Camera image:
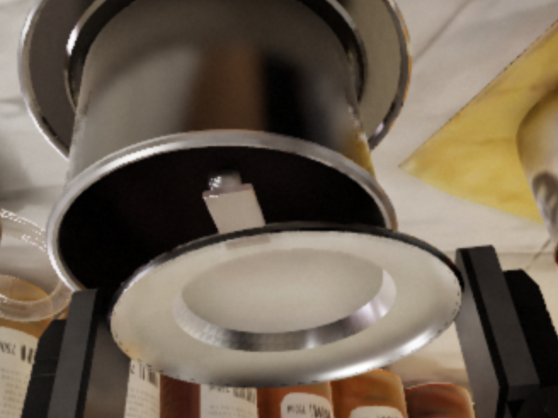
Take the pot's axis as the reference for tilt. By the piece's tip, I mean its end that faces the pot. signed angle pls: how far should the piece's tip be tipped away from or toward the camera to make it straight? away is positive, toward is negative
+3°
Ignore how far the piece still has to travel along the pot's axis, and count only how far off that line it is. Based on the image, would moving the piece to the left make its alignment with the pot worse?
No
